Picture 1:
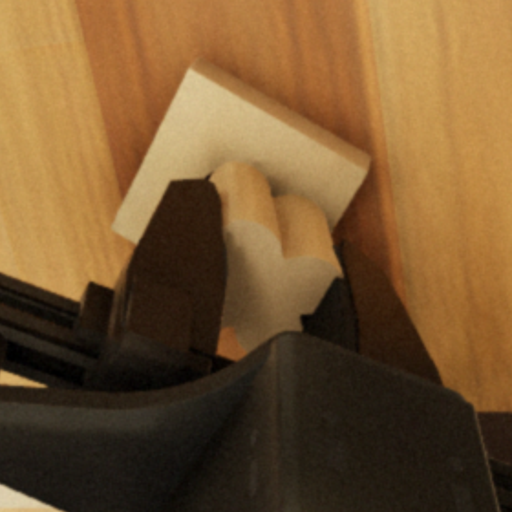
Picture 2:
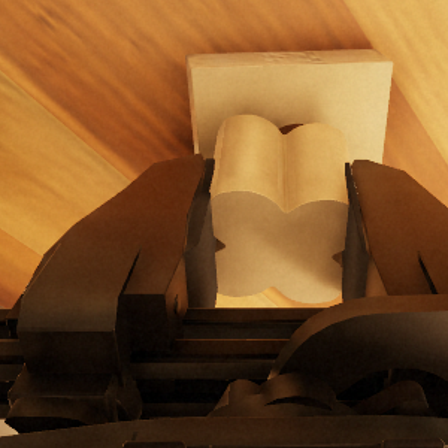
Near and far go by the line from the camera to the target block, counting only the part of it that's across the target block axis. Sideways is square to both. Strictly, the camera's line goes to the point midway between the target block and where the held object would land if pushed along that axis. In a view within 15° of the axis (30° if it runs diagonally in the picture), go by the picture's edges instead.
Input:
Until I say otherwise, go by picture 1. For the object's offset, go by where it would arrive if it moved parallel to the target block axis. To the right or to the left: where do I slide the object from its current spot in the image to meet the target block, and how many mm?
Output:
To the left, 5 mm
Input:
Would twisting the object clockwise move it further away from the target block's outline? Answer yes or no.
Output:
Yes
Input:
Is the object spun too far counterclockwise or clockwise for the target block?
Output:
Clockwise
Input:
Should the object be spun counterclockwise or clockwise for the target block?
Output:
Counterclockwise
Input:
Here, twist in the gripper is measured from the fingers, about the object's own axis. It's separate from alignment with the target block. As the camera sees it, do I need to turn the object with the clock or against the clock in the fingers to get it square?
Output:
against
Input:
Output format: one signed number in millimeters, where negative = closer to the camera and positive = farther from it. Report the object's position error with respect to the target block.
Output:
1
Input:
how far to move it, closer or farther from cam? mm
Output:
closer, 1 mm
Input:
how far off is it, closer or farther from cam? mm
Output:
farther, 1 mm
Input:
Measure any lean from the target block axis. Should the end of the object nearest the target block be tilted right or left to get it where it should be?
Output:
right
